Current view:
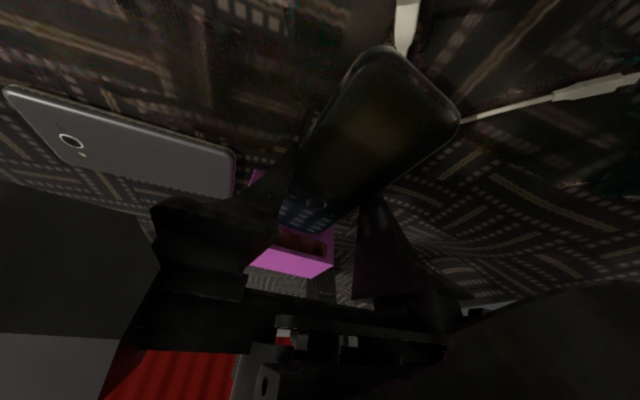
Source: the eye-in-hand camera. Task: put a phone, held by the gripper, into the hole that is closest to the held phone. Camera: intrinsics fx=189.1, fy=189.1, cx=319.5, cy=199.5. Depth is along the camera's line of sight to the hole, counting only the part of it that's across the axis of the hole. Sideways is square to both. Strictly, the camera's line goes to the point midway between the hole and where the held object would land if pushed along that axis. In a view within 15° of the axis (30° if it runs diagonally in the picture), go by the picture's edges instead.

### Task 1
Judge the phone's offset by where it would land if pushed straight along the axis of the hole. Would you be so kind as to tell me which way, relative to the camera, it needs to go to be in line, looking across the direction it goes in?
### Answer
Toward the camera

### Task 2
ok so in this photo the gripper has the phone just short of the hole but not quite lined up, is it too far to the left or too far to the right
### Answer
too far to the left

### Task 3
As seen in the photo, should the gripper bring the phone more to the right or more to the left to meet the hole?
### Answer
It should bring it more to the right.

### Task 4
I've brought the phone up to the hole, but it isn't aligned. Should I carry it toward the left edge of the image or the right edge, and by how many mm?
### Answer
The right edge, 14.3 mm

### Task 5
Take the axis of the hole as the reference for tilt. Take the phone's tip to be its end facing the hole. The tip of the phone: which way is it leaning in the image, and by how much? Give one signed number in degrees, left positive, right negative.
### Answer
3.8°

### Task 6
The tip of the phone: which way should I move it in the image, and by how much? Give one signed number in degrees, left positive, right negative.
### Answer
-3.8°

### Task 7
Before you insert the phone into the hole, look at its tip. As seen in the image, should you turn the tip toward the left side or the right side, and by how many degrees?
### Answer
The right side, 3.8 degrees
